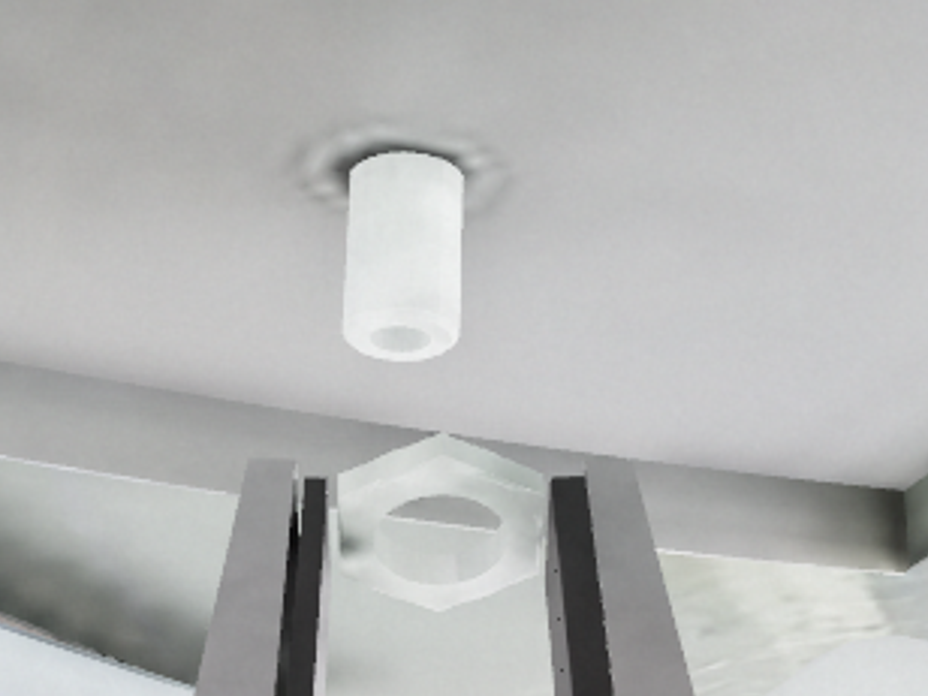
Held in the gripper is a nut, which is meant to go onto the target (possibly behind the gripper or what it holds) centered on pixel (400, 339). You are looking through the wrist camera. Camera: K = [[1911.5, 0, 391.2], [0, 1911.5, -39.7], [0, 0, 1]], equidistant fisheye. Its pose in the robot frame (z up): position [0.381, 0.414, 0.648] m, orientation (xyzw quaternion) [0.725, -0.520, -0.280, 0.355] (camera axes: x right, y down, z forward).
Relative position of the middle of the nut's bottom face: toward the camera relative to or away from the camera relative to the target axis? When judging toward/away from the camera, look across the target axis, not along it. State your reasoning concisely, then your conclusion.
Leading end at (439,510), target at (400,339)
Gap along the axis ≈ 19.7 mm
Pushed straight on, it lands at (445,305)
Its miss has a component of 34.8 px toward the camera
Scale that way ≈ 4.63 px/mm
Offset = 34.8 / 4.63 = 7.5 mm
=> Toward

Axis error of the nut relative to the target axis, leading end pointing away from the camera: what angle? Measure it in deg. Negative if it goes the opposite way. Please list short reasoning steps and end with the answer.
If it were straight, the nut would be seen about 70° from end-on
It's seen about 46° from end-on
Its tail end leans 70 - 46 = 24° toward the camera, so its leading end points away from the camera
=> 24

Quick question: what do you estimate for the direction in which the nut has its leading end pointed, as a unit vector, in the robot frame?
[-0.40, -0.09, -0.91]

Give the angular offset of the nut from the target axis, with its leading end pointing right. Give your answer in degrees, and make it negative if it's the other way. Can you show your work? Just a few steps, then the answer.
Leading end at (439,510)
10 mm back along its center line: (442,597)
If it were straight, that would be at (436,621)
The difference has a component of 4.7 px right
At about 12.1 px/mm, that's 4.7 / 12.1 = 0.4 mm
Its tail end leans asin(0.4 / 10) = 2° that way, so its leading end points left
=> -2

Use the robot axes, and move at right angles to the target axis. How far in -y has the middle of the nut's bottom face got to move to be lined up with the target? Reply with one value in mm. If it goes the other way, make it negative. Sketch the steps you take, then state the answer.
Move right ≈ -4.0 mm, along [0.30, -0.95, 0.00]
Move away from the camera ≈ 7.5 mm, along [-0.95, -0.30, 0.00]
y: -4.0 × -0.95 + 7.5 × -0.3 = 1.5 mm
=> -1.5
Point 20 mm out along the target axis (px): (392,540)
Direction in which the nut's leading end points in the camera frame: [0.00, -0.50, 0.87]
